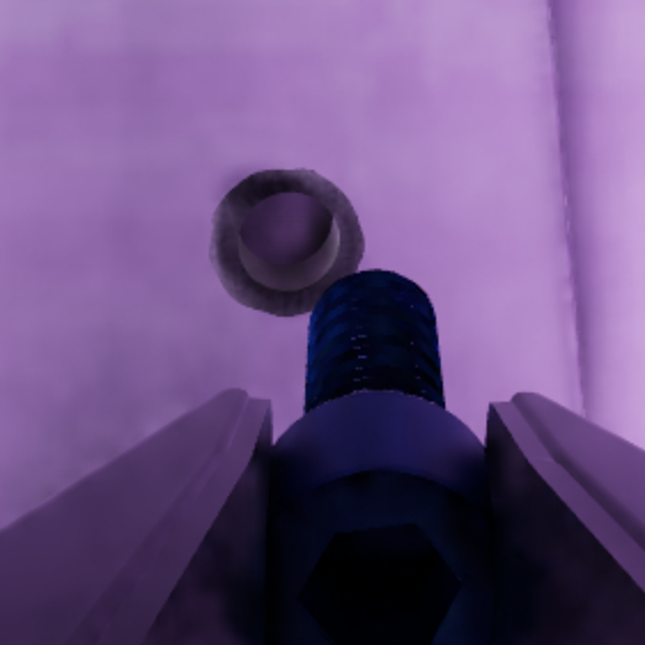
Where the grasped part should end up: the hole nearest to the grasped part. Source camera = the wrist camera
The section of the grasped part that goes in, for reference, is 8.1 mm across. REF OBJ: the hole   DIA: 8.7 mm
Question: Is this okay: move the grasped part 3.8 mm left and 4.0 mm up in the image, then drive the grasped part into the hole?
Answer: No. That move goes the wrong way. Tilt the grasped part's back end 4.3 degrees right and 9.5 degrees up in the image, pivoting on its leading end. Shift the grasped part 3.8 mm left and 4.0 mm down in the image. Then push it straight in.
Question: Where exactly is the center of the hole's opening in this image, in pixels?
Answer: (289, 242)
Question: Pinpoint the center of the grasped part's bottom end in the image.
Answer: (372, 326)
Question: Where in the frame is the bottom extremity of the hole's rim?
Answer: (289, 293)
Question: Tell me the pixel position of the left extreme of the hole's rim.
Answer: (237, 243)
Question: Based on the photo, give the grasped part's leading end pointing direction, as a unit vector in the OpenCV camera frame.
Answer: [-0.04, -0.19, 0.98]
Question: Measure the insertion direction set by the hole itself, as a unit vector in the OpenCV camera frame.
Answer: [-0.11, -0.03, 0.99]
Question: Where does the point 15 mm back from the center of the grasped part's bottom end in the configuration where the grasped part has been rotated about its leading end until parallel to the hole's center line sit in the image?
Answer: (396, 403)
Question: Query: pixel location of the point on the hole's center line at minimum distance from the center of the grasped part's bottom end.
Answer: (313, 391)
